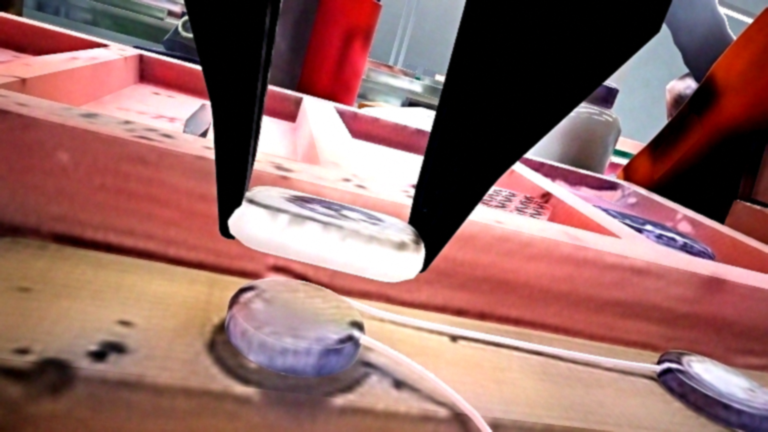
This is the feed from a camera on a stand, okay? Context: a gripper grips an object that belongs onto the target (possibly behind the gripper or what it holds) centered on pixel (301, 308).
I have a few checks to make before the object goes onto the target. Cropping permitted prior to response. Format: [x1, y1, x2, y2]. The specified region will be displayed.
[140, 92, 480, 432]
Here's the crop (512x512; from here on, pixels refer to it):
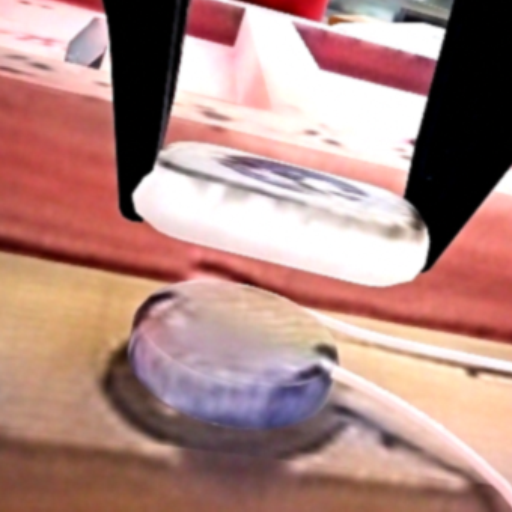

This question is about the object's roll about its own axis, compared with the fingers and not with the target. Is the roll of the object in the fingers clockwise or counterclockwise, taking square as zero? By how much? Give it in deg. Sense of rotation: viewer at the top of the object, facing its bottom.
clockwise, 8°

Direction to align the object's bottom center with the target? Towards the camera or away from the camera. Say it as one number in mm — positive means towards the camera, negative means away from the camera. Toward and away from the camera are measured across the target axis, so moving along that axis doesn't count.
0.0

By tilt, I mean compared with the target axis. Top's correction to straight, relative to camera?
8° toward the camera.

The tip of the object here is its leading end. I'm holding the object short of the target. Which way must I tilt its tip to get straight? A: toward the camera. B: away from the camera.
B

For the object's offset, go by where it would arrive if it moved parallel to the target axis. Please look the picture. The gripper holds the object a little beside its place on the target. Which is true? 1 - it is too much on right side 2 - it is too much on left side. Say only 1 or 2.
1
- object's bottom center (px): (277, 239)
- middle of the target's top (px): (243, 325)
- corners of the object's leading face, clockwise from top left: (122, 230), (170, 189), (394, 245), (414, 302)
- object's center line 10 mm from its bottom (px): (292, 181)
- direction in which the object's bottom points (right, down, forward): [-0.26, 0.96, 0.14]
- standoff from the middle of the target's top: 16.8 mm
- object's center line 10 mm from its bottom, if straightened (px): (293, 183)
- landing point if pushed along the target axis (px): (253, 328)
